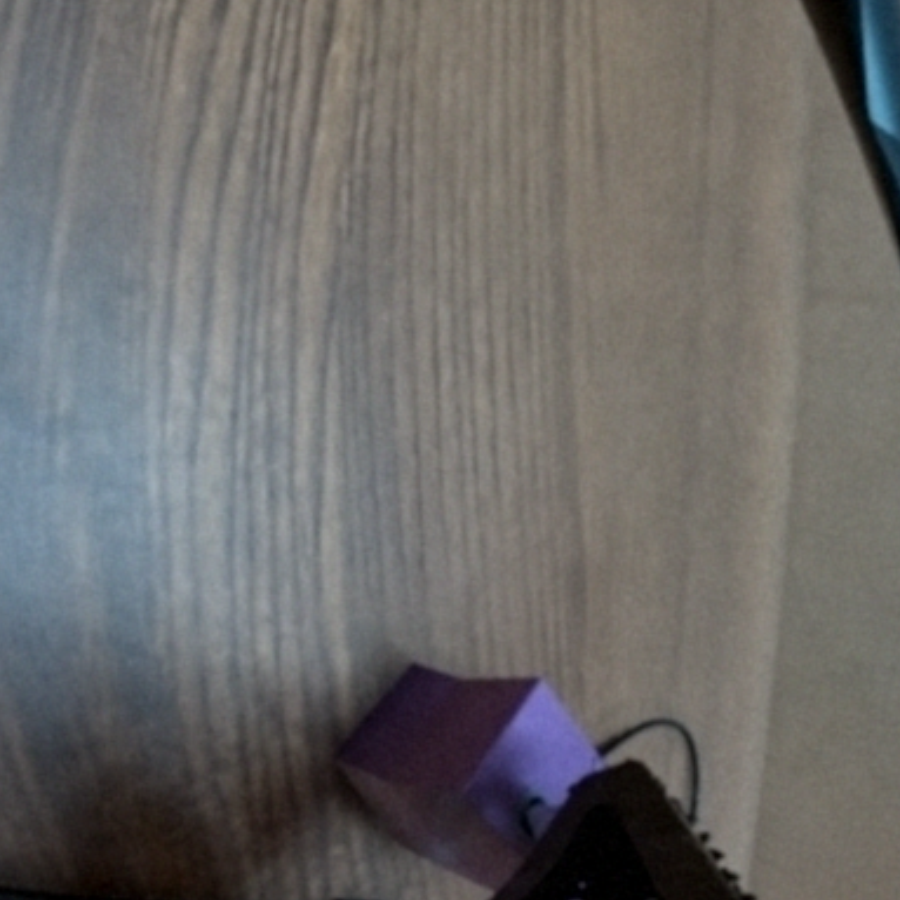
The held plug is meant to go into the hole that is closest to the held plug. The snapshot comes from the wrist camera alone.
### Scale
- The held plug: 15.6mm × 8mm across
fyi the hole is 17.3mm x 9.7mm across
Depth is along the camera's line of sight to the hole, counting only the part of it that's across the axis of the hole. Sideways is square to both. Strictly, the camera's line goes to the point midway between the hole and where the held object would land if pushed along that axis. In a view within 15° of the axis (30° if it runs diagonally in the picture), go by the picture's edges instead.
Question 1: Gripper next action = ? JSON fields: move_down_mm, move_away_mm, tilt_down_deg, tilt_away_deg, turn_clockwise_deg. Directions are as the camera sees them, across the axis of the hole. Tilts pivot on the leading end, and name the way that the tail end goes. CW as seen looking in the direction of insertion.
{"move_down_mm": -0.3, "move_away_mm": 3.2, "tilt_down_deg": 0, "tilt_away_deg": 0, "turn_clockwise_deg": -22}
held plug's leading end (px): (540, 828)
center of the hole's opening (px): (545, 828)
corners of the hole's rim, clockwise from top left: (536, 791), (571, 833), (554, 863), (516, 822)
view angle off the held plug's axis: 46°
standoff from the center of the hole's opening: 1 mm
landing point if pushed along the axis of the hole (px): (536, 828)
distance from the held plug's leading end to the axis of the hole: 3 mm
